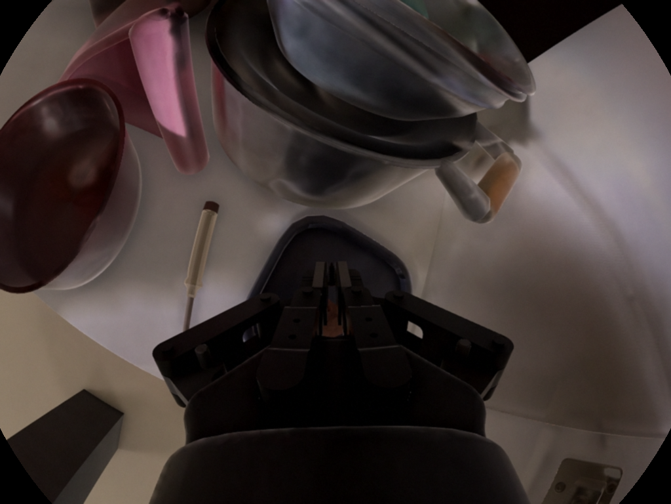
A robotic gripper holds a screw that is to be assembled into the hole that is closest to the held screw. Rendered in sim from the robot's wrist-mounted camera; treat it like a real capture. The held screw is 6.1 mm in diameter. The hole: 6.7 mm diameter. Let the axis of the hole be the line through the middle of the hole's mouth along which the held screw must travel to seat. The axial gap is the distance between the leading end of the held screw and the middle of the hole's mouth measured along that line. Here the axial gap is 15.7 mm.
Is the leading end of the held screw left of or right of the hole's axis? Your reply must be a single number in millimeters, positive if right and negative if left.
3.2
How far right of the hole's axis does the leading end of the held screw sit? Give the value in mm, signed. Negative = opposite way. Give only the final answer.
3.2
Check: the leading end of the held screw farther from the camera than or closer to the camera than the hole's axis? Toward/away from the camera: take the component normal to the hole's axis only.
Farther
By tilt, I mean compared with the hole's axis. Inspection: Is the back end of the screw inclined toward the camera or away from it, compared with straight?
The back end is inclined 15° away from the camera.
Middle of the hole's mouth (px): (327, 308)
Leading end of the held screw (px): (332, 285)
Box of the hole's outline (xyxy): [321, 305, 332, 311]
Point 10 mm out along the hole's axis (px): (326, 295)
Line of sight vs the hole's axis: 54 degrees
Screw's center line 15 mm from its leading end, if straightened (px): (332, 263)
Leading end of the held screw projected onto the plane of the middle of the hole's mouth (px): (332, 306)
